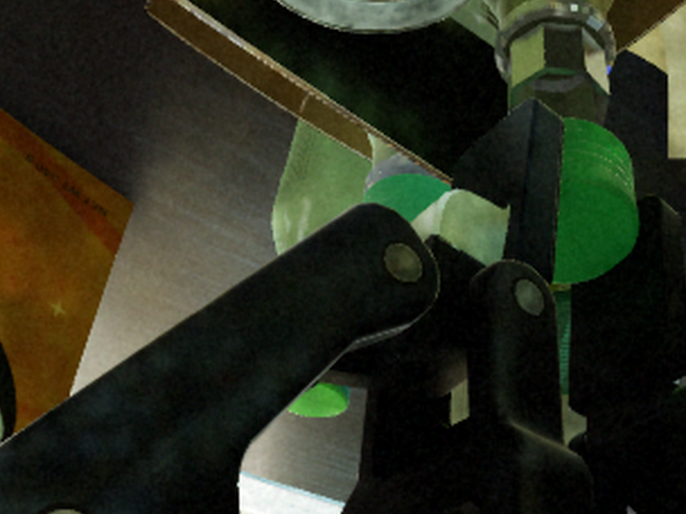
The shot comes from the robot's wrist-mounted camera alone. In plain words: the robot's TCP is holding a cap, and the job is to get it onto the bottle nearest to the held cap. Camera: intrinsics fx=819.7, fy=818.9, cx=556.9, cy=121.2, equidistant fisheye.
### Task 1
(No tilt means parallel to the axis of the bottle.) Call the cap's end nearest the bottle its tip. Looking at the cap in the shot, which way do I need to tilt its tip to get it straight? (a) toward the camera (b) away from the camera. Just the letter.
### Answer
a
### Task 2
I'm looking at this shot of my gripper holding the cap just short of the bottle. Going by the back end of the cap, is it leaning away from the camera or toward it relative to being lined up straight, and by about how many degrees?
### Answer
Toward the camera, 8°
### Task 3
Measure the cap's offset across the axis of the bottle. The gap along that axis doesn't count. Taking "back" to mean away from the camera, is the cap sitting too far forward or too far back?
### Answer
too far back
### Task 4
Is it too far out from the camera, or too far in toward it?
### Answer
Too far out from the camera, 4 mm.
